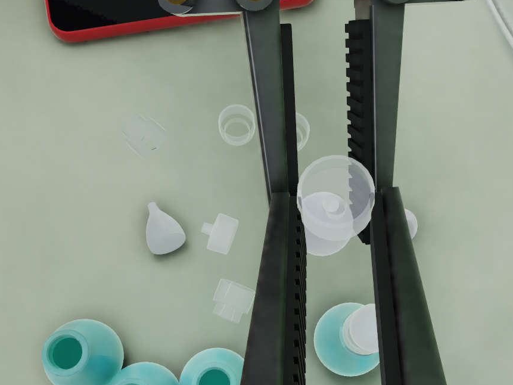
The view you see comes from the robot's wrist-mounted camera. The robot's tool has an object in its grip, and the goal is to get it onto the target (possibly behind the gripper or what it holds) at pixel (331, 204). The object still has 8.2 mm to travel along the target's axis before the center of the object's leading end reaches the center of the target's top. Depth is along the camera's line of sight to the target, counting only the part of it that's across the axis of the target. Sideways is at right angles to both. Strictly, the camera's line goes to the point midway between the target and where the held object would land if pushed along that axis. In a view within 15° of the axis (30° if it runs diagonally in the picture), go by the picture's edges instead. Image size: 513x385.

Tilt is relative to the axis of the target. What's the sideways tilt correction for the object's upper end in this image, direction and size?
Right, 7.0°
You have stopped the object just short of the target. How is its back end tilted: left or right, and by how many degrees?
Left, 7.0°
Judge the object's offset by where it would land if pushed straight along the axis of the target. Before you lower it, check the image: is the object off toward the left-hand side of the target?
No
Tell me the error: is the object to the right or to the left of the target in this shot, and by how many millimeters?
To the right, 2 millimeters
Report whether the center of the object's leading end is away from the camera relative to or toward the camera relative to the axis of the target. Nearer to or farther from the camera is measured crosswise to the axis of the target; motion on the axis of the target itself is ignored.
toward
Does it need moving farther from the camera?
Yes.
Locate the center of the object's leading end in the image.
[335, 210]
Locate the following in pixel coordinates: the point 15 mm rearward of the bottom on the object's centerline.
[335, 193]
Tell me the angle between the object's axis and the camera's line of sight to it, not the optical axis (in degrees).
16.7°
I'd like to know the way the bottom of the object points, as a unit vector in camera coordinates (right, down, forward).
[0.05, 0.26, 0.96]
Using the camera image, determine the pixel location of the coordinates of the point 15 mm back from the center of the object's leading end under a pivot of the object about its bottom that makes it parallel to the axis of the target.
[343, 194]
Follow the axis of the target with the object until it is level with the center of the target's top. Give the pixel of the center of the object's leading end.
[331, 218]
